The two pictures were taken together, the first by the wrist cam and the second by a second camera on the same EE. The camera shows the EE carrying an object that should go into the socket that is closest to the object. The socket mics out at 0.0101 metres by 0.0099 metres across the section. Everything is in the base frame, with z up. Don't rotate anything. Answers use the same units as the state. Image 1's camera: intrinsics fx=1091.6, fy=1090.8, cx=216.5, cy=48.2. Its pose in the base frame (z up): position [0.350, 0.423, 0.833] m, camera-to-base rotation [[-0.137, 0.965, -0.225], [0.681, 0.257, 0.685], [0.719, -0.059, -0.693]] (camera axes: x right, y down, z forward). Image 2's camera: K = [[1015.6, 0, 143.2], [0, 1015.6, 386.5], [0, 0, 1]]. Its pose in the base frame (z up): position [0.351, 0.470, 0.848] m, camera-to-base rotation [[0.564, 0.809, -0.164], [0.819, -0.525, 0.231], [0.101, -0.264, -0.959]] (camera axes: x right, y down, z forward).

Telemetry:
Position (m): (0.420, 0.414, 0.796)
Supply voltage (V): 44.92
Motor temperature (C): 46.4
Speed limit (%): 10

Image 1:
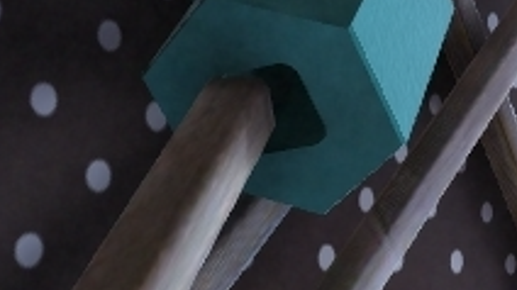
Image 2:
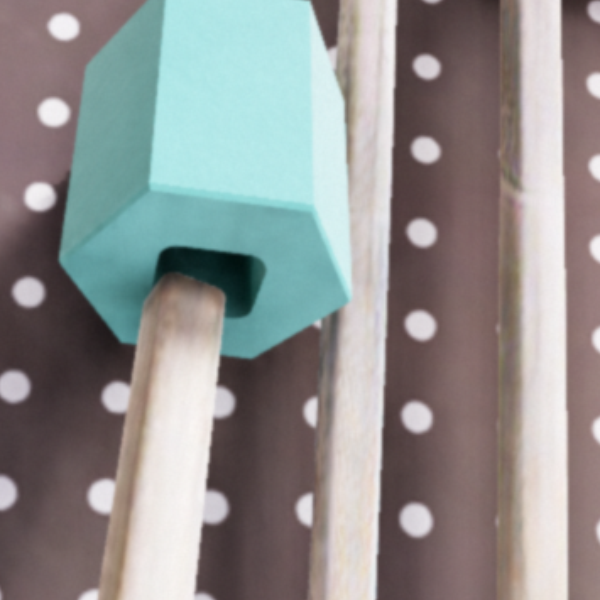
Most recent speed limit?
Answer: 10%
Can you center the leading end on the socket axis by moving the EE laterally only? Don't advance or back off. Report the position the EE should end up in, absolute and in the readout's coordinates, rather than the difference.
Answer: (0.421, 0.416, 0.798)
